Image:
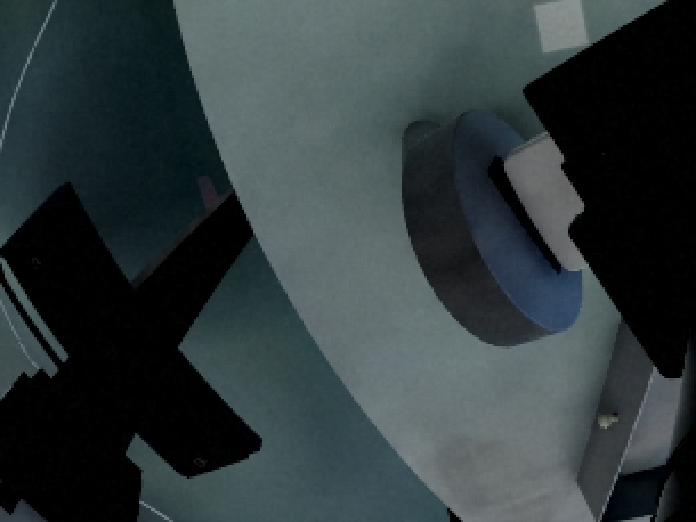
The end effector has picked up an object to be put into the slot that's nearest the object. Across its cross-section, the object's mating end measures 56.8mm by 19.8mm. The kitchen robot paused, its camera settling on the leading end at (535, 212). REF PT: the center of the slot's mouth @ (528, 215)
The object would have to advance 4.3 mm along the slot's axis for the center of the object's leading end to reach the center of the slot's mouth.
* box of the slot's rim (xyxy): [486, 151, 562, 277]
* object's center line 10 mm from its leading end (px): (556, 203)
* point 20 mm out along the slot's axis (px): (569, 197)
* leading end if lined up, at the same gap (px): (536, 211)
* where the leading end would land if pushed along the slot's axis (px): (527, 216)
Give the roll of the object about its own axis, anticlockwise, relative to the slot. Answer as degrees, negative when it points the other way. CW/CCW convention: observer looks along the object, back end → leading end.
-9.4
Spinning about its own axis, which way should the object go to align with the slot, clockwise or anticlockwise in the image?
It should go anticlockwise.
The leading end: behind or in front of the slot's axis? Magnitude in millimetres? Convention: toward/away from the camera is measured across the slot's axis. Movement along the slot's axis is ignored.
Hard to tell from this view: somewhere between 7 mm in front and 4 mm behind. A closer look or another angle would help.
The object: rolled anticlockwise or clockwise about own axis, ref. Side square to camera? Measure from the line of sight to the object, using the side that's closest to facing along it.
anticlockwise
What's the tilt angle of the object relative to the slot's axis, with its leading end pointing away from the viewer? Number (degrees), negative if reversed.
1.4
